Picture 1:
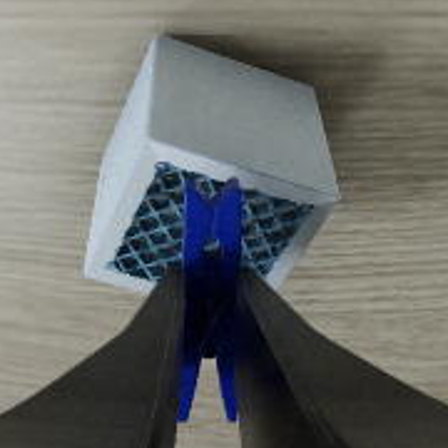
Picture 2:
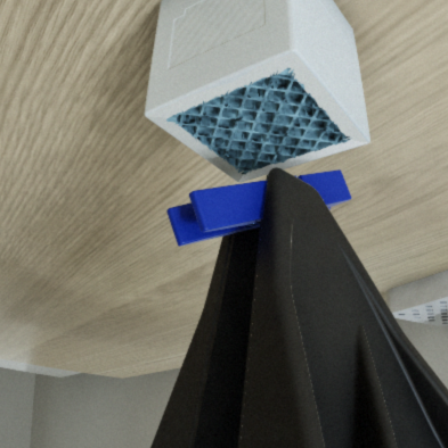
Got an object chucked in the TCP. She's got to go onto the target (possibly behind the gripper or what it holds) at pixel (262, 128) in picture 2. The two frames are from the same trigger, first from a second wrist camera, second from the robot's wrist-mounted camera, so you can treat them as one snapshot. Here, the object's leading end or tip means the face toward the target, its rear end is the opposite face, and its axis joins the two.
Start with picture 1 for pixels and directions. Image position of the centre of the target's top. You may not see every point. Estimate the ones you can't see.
(206, 240)
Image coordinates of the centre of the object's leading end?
(207, 296)
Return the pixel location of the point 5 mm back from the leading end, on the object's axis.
(208, 307)
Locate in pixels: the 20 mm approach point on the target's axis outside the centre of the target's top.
(207, 319)
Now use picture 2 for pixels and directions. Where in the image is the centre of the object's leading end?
(263, 185)
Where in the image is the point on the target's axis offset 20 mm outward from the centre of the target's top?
(263, 206)
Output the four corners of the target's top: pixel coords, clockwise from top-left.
(140, 114), (295, 47), (373, 143), (238, 184)
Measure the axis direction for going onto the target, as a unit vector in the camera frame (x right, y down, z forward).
[0.01, -0.90, 0.44]
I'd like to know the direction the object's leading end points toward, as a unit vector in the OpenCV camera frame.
[-0.33, -0.93, 0.17]
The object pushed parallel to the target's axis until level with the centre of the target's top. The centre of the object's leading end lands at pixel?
(263, 128)
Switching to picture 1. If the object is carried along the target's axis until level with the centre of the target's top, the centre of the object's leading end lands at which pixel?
(206, 239)
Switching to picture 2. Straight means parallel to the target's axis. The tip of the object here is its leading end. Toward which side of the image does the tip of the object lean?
Left
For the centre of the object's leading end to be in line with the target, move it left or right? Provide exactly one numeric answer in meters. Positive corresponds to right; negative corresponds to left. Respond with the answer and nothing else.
0.000
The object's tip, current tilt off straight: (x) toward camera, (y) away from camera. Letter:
x
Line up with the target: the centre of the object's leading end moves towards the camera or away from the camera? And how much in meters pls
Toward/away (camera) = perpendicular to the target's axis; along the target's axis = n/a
0.000 m
